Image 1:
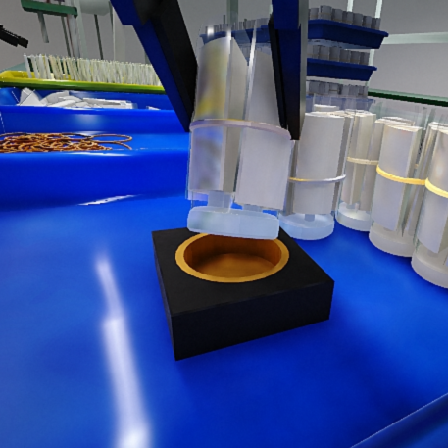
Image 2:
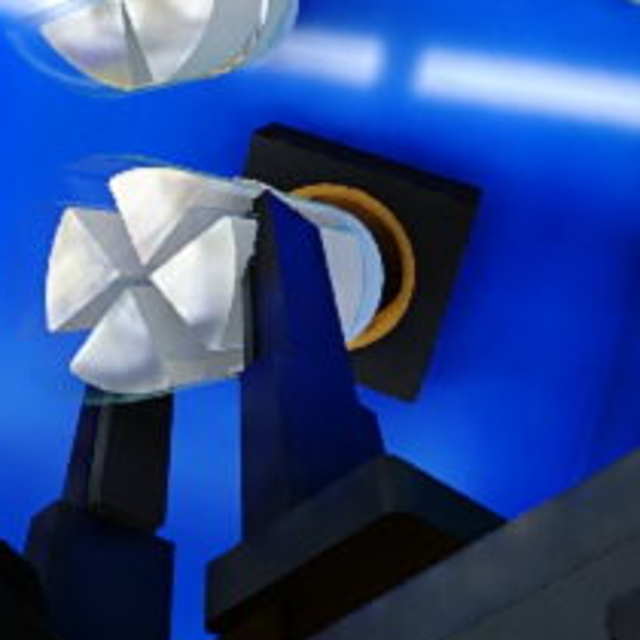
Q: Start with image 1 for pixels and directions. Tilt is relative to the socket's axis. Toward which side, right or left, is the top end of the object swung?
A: right

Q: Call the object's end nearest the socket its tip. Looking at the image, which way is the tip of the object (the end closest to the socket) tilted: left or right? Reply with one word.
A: left

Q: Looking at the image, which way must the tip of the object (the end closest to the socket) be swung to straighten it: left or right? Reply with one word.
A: right

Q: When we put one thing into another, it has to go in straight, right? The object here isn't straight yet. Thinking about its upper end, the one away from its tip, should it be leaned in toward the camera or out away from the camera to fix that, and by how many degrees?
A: In toward the camera, 23 degrees.
